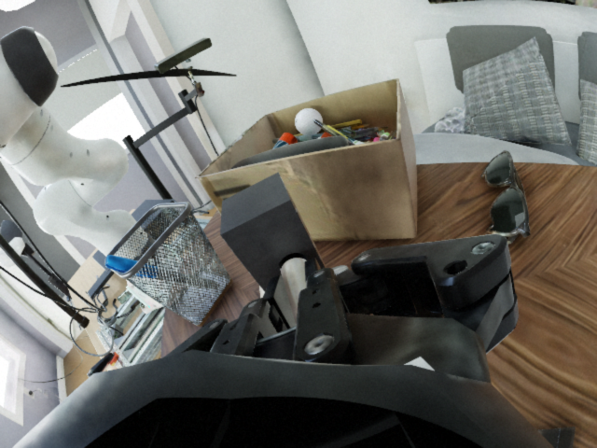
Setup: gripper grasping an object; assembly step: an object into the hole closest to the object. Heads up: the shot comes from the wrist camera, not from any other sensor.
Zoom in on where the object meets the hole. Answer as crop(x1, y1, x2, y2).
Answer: crop(240, 230, 340, 330)
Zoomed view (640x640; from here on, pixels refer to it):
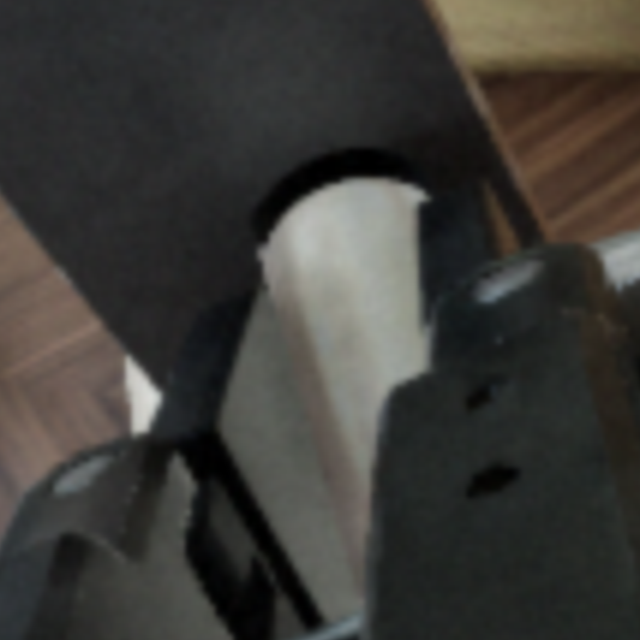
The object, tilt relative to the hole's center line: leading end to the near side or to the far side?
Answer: near side
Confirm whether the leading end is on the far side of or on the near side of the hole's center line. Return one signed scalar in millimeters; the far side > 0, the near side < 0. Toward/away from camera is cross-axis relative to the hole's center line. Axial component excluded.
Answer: -1
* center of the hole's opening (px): (344, 222)
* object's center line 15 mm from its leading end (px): (387, 353)
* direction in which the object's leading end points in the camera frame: [-0.25, -0.58, 0.77]
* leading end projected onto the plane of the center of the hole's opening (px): (341, 216)
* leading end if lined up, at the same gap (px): (351, 243)
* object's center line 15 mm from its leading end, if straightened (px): (383, 345)
